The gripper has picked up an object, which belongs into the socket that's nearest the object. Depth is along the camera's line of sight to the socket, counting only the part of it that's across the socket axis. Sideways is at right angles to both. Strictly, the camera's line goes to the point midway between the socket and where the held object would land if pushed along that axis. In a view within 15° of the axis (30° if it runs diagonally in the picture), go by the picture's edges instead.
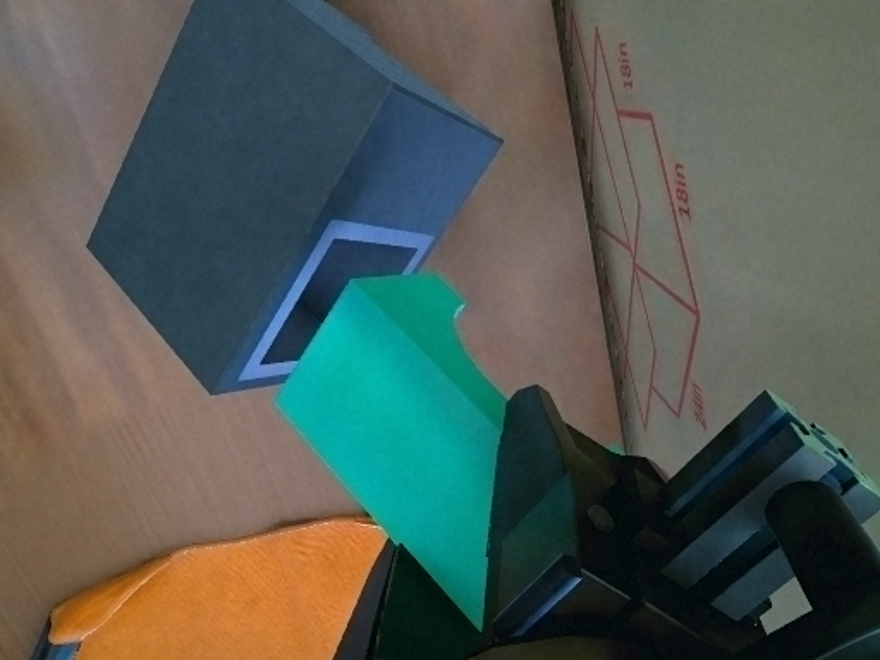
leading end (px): (356, 332)
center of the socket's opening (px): (343, 303)
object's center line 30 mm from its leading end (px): (460, 442)
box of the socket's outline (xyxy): [258, 237, 418, 365]
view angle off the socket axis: 62 deg
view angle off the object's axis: 68 deg
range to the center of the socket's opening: 16.1 cm
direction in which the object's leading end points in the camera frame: [-0.68, -0.67, 0.30]
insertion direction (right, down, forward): [-0.69, -0.64, 0.35]
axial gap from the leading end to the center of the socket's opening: 20.0 mm
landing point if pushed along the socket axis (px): (295, 271)
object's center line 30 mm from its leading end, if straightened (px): (462, 438)
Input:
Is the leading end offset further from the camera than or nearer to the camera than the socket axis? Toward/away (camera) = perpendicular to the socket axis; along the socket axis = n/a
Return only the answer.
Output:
nearer
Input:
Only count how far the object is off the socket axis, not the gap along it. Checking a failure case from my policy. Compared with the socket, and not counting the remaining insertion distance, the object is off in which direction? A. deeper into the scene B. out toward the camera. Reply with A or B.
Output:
B
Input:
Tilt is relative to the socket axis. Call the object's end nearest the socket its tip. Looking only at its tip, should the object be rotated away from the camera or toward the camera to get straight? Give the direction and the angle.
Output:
Away from the camera, 3°
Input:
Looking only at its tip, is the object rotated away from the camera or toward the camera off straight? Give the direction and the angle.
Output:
Toward the camera, 3°
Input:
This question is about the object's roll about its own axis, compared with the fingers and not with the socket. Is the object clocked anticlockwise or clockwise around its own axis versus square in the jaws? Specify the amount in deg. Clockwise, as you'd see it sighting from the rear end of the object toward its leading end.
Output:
anticlockwise, 2 deg
